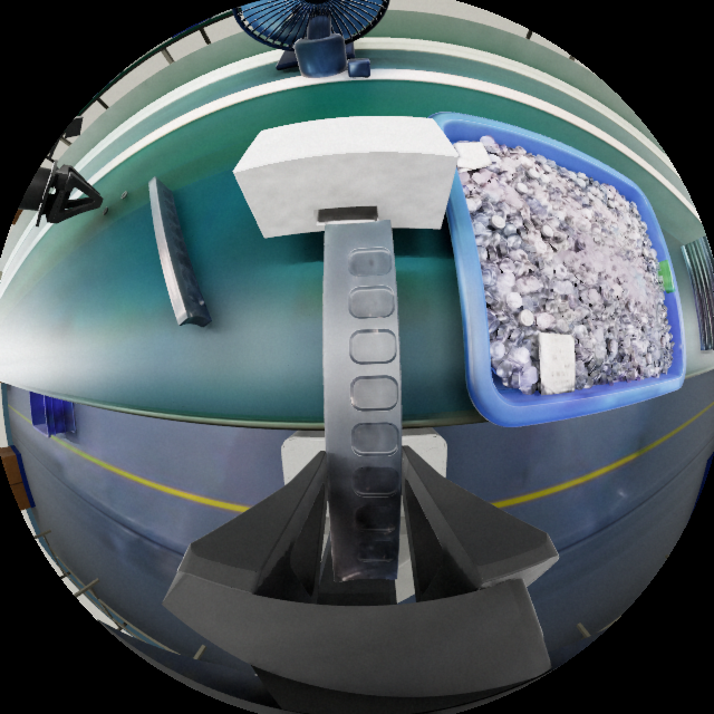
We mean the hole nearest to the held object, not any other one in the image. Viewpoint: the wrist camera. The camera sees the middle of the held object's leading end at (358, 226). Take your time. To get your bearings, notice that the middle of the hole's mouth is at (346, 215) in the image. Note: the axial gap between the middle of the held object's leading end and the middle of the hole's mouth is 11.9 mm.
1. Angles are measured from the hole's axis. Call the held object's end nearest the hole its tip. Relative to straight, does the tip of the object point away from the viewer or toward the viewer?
toward
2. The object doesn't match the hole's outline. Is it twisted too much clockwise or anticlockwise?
anticlockwise
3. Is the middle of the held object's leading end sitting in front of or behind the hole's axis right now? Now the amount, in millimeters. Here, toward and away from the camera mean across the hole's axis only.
2.4 mm in front
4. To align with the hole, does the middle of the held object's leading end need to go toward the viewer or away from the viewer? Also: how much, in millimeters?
2.4 mm away
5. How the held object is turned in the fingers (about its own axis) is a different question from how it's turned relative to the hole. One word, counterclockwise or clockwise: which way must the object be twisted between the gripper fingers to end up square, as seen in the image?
clockwise
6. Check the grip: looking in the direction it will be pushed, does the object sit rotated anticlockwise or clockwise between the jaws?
It sits rotated anticlockwise between the jaws.
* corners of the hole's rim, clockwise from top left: (312, 210), (378, 205), (378, 222), (316, 225)
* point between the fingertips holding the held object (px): (363, 459)
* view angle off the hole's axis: 40 deg
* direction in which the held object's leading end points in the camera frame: [-0.02, -0.99, 0.10]
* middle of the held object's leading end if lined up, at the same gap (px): (345, 229)
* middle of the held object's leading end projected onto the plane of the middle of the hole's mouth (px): (358, 212)
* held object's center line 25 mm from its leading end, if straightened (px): (359, 261)
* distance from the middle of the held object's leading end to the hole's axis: 6.9 mm
